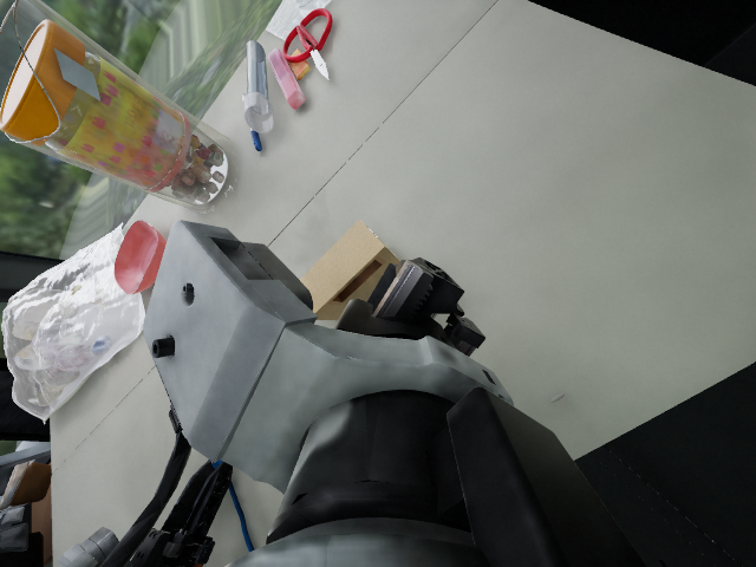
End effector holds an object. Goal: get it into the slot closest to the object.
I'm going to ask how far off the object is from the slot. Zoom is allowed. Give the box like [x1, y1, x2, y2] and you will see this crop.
[290, 180, 470, 360]
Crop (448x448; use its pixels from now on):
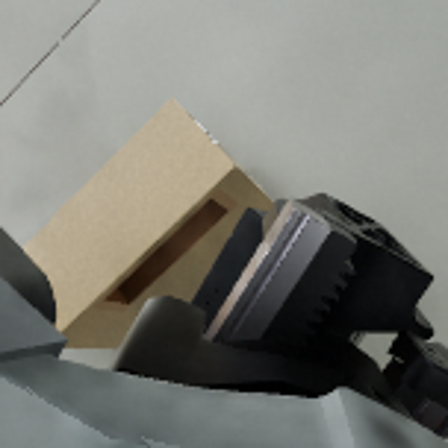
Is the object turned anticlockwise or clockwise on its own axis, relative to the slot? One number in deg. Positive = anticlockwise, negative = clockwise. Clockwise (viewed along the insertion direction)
13
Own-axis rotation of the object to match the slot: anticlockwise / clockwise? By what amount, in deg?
13° clockwise
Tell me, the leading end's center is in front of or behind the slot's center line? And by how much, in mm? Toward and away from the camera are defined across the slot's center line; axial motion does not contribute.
Can't tell exactly from this view: probably between 34 mm in front and 22 mm in front. A closer look or another angle would help.
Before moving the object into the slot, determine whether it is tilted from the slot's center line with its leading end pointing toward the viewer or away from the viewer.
Away
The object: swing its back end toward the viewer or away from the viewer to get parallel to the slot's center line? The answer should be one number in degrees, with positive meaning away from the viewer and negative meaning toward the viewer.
5
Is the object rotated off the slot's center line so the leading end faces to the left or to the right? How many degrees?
11° left
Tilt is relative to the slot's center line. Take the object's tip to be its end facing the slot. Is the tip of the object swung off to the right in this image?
No.
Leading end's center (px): (215, 285)
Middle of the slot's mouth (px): (167, 254)
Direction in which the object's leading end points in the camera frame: [-0.71, -0.56, 0.42]
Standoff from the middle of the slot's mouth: 33 mm
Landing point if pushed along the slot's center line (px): (157, 212)
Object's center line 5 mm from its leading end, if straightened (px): (225, 297)
